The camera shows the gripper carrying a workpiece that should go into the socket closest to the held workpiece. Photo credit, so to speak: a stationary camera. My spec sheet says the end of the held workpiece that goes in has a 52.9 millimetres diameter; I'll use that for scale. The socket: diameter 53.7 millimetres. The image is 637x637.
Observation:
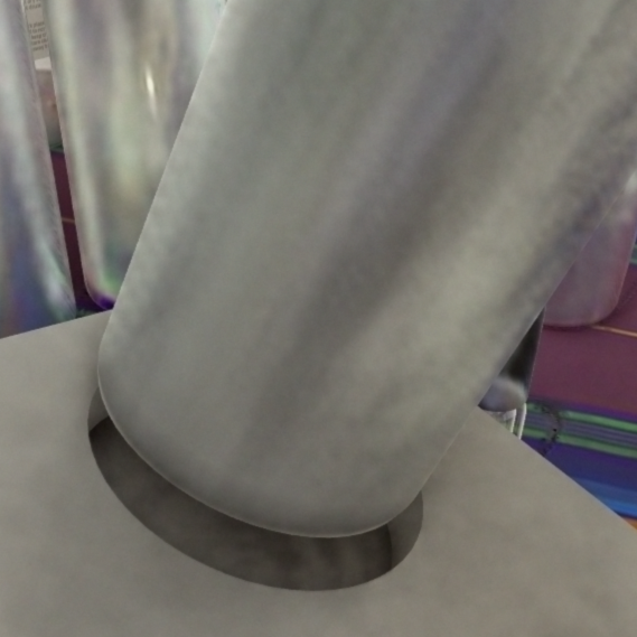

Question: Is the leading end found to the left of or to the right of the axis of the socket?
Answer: Left

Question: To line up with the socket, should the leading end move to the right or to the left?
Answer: Right

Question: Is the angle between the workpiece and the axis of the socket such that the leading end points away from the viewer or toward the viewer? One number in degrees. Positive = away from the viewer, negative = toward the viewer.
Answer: -2

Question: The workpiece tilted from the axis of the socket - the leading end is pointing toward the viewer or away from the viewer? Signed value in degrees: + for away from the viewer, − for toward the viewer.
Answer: -2

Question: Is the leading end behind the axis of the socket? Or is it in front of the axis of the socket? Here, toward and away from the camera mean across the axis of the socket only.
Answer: Behind

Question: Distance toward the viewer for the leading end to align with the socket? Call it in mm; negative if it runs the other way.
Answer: +3.7
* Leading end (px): (265, 415)
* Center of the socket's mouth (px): (266, 452)
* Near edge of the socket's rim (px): (214, 569)
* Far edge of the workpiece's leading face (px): (300, 342)
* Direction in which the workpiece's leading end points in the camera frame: [-0.45, 0.73, 0.51]
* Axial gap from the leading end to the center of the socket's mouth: 3.6 mm
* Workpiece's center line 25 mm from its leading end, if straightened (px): (325, 283)
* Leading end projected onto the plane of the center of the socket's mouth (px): (257, 432)
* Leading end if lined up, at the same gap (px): (275, 435)
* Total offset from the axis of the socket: 4.5 mm
